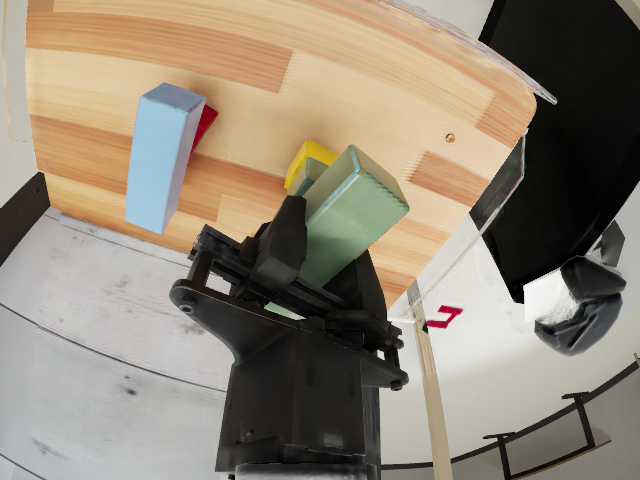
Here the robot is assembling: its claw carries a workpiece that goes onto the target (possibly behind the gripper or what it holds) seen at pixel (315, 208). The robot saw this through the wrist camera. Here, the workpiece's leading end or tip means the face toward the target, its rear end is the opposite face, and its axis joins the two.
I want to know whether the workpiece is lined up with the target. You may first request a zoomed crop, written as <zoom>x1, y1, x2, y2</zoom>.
<zoom>230, 100, 430, 300</zoom>
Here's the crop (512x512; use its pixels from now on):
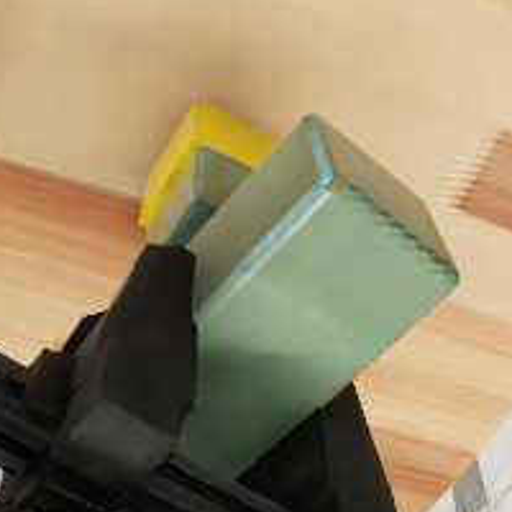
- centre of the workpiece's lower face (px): (219, 311)
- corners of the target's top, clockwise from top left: (185, 199), (310, 252), (249, 346), (132, 301)
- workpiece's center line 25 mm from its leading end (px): (223, 392)
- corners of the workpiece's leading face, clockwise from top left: (310, 105), (426, 202), (152, 466), (42, 407)
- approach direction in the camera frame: [0.02, -0.66, 0.75]
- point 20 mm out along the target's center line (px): (216, 335)
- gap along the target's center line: 18 mm
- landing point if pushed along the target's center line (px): (221, 261)
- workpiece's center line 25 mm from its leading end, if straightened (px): (215, 399)
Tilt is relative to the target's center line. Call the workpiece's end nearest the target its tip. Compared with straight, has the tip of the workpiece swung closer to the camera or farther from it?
farther
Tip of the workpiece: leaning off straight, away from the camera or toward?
Away
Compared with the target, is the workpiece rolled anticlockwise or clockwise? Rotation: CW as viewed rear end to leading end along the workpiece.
clockwise
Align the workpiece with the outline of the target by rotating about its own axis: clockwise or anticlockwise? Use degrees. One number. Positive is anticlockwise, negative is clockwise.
14
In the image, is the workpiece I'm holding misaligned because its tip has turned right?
No
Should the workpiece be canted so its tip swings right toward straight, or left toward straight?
Right
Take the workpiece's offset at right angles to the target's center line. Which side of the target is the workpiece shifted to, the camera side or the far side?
The camera side, 4 mm.
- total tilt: 5°
